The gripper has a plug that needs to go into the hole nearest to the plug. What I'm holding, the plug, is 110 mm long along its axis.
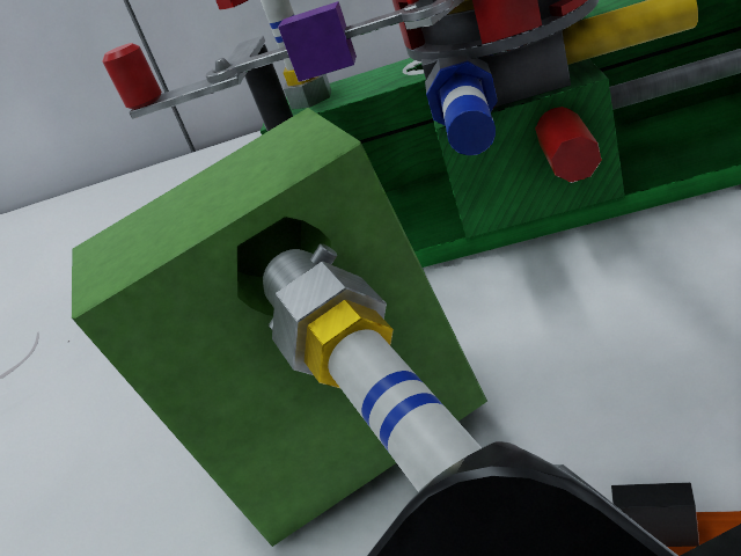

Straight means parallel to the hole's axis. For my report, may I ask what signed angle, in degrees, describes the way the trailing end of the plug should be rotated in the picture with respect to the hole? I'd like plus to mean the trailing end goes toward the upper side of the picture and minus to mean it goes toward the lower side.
+9°

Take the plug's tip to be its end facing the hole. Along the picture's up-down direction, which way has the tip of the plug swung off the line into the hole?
Upward

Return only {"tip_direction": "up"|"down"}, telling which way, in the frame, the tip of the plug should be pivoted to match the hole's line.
{"tip_direction": "down"}

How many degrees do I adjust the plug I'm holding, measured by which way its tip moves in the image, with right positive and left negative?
8°

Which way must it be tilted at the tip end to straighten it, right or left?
right

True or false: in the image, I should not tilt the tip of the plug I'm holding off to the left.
True
